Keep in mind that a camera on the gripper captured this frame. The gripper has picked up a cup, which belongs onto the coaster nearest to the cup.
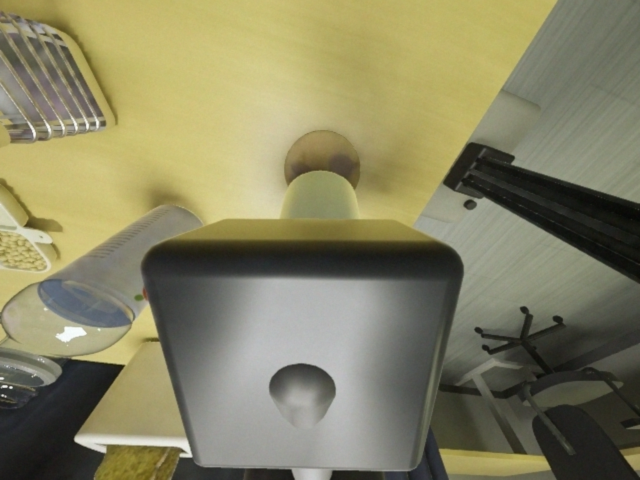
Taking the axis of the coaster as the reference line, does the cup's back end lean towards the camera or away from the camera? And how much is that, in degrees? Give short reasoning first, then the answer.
Leading end at (320, 202)
20 mm back along its center line: (319, 214)
If it were straight, that would be at (320, 210)
The difference has a component of 4.3 px away from the camera
At about 0.86 px/mm, that's 4.3 / 0.86 = 5.0 mm
Its back end leans asin(5.0 / 20) = 14° that way, so its leading end points towards the camera
Answer: away, 14°
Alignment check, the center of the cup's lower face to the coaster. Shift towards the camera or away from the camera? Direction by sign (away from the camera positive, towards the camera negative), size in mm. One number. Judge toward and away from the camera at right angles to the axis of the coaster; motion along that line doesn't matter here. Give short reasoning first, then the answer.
Leading end at (320, 202), coaster at (322, 174)
Gap along the axis ≈ 26.5 mm
Pushed straight on, it lands at (320, 193)
Its miss has a component of 19.6 px away from the camera
Scale that way ≈ 0.82 px/mm
Offset = 19.6 / 0.82 = 23.9 mm
Answer: -23.9
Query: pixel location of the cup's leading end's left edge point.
(285, 202)
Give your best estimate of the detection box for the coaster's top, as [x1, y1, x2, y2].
[283, 130, 360, 208]
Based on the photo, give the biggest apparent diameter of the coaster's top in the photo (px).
79 px
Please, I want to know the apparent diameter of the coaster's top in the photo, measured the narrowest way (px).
77 px
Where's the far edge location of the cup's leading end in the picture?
(320, 227)
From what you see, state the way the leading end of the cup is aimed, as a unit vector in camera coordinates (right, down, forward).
[0.01, -0.76, 0.65]
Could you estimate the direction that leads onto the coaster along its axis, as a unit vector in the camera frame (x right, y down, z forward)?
[0.01, -0.57, 0.82]
